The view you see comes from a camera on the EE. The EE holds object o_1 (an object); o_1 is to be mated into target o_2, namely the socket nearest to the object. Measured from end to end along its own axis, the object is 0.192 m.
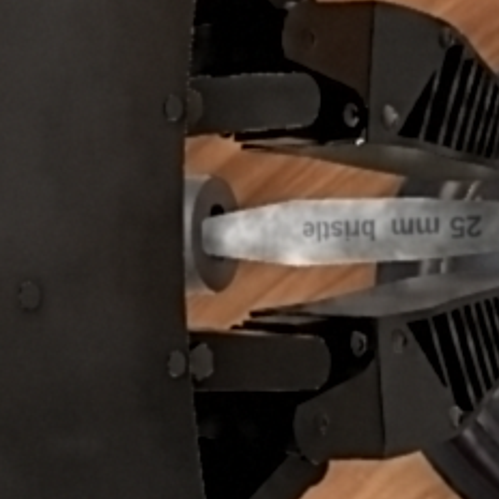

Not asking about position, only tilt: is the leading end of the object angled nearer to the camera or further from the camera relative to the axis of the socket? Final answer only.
further
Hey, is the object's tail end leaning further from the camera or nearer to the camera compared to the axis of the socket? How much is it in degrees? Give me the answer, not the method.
nearer, 14°
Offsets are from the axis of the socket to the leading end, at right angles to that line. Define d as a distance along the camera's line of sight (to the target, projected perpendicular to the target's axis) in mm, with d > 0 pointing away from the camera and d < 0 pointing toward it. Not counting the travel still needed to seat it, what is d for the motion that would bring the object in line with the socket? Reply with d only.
7
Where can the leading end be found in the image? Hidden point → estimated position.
(209, 235)
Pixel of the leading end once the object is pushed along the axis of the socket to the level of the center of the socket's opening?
(205, 235)
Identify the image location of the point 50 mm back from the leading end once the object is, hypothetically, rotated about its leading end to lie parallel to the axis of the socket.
(385, 232)
